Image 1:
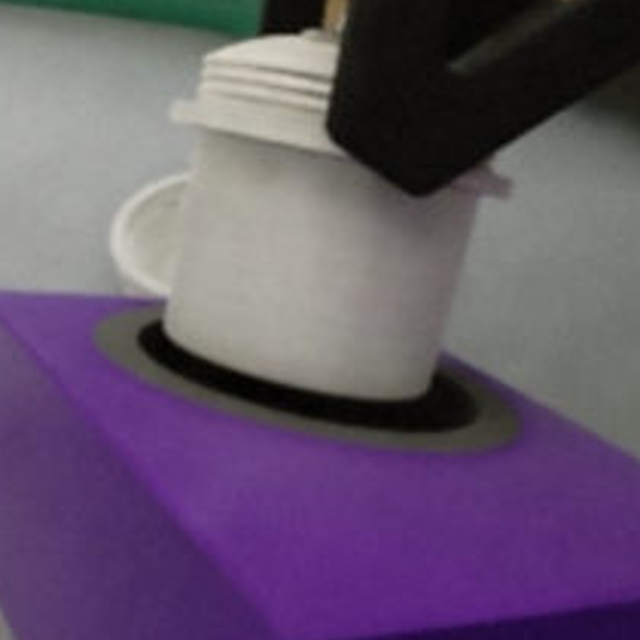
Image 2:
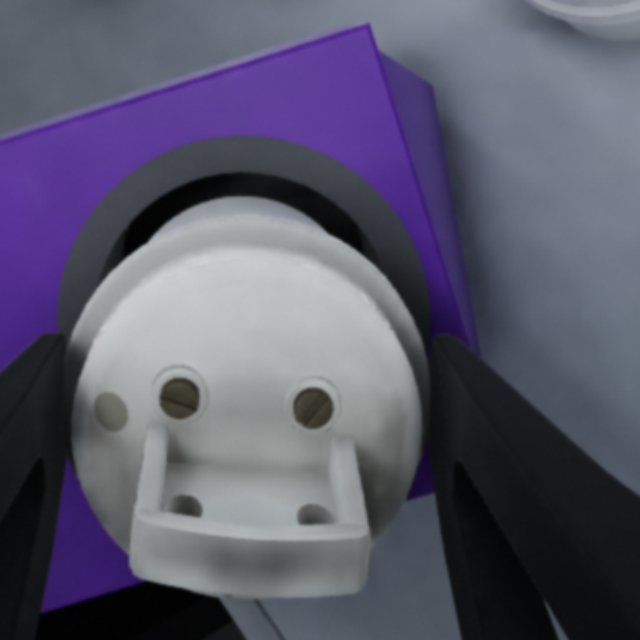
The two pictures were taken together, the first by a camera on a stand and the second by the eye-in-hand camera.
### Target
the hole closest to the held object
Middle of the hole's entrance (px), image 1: (310, 365)
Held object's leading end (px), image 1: (296, 355)
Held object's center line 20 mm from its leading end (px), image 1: (326, 224)
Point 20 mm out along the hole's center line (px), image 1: (338, 235)
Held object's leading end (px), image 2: (241, 309)
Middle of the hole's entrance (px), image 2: (243, 321)
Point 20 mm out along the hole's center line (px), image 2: (242, 370)
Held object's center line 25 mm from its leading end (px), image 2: (244, 376)
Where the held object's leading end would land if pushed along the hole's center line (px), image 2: (241, 306)
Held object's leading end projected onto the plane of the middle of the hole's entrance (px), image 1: (294, 363)
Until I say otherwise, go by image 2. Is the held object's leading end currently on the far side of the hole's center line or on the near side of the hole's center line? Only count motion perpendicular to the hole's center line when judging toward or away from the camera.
Near side
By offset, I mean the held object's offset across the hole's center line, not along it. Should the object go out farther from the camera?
Yes
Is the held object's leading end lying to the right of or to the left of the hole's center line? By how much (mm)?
0 mm
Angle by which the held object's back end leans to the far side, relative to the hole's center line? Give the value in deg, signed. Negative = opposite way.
1
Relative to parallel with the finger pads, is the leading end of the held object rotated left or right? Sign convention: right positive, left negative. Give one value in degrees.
-1
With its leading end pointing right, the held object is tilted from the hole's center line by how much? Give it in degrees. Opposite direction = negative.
-1
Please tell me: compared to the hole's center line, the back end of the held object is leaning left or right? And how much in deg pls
1° right
